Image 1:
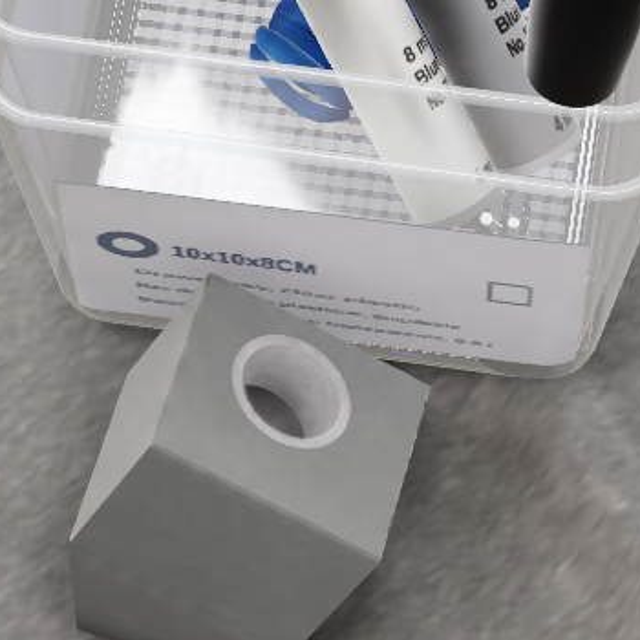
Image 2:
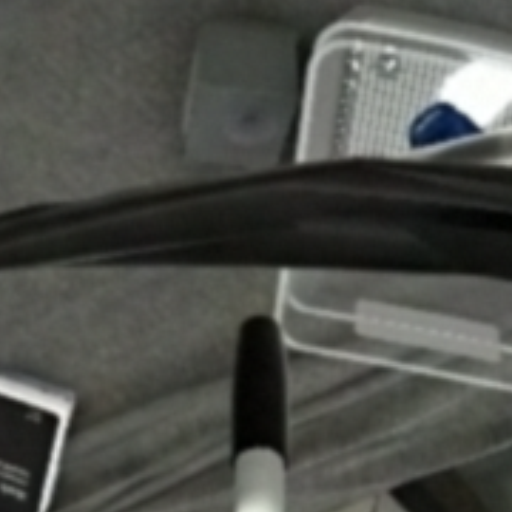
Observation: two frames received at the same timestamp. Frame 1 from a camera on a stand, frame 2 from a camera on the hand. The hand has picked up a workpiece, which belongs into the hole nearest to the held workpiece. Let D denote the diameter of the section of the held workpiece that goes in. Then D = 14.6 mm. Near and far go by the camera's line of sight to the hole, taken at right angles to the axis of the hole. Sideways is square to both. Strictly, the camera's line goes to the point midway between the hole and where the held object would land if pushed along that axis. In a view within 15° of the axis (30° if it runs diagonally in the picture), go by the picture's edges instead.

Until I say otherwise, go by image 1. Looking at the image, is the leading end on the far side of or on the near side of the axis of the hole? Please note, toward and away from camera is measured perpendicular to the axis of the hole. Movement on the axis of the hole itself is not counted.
far side
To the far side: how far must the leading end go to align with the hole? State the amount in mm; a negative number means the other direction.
-4
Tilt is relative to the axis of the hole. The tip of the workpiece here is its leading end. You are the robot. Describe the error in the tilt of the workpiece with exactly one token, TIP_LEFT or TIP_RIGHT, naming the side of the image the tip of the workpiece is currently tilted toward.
TIP_RIGHT
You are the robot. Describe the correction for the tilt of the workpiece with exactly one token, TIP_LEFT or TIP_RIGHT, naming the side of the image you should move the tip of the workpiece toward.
TIP_LEFT
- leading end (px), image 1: [571, 73]
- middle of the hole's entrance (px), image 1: [291, 391]
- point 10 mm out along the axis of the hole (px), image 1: [321, 356]
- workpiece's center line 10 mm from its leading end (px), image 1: [582, 26]
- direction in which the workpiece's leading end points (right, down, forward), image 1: [-0.10, 0.55, 0.83]
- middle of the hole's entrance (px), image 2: [249, 128]
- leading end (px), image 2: [260, 330]
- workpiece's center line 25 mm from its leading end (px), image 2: [260, 389]
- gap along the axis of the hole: 81 mm
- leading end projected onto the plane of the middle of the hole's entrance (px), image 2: [257, 132]
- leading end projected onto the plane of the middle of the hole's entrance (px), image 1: [306, 379]
